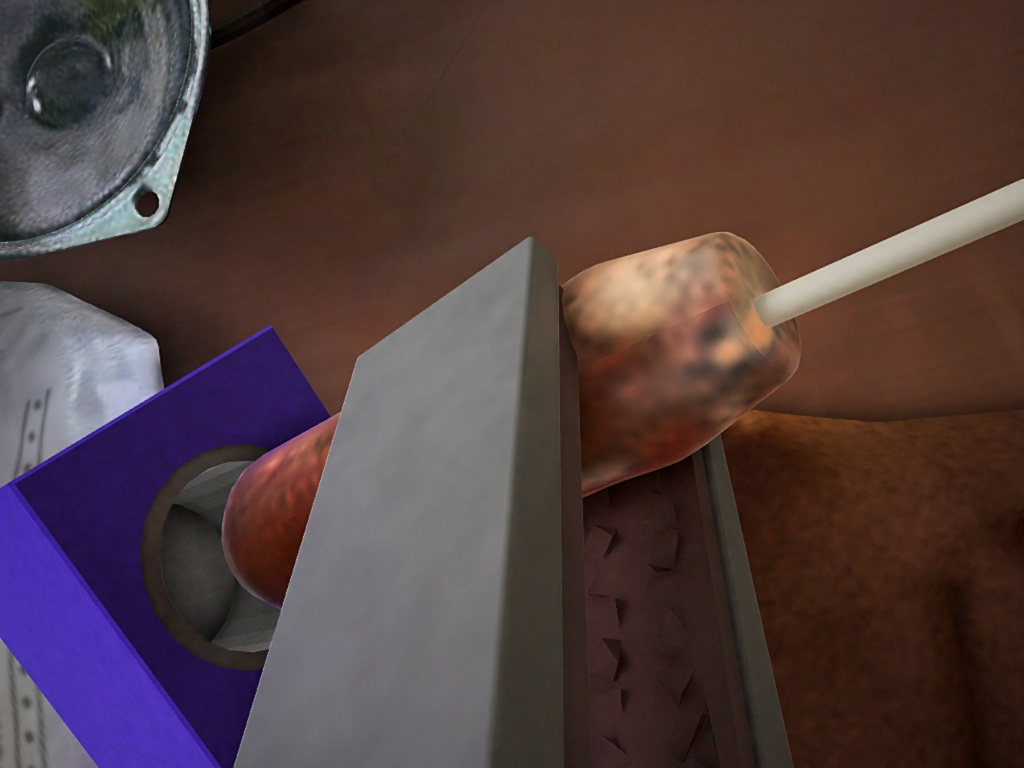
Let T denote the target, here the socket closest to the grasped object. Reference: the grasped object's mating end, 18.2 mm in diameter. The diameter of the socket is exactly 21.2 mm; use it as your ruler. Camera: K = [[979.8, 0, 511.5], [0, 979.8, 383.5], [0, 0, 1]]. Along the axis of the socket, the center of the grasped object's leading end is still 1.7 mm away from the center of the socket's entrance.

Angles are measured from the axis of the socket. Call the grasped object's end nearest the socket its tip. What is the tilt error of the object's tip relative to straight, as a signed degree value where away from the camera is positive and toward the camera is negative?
-11°

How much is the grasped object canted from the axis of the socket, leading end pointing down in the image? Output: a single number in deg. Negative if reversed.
6

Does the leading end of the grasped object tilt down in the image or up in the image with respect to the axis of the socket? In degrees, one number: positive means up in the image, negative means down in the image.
-6

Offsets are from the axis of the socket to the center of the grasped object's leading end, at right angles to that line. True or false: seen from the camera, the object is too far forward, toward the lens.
False

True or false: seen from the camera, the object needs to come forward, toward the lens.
True

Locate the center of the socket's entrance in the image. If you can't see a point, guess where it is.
(251, 553)

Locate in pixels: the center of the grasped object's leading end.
(265, 548)

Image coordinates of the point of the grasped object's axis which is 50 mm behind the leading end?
(632, 371)

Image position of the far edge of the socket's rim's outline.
(329, 529)

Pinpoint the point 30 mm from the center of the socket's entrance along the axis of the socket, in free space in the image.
(411, 504)

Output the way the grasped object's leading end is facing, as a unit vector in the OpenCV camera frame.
[-0.76, 0.39, 0.53]

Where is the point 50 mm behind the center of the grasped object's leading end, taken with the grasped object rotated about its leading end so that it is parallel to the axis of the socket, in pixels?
(589, 448)

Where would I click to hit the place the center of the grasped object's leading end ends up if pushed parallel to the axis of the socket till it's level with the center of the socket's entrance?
(257, 550)

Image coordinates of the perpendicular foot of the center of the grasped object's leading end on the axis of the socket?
(258, 551)

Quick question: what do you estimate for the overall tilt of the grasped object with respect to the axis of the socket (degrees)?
13°
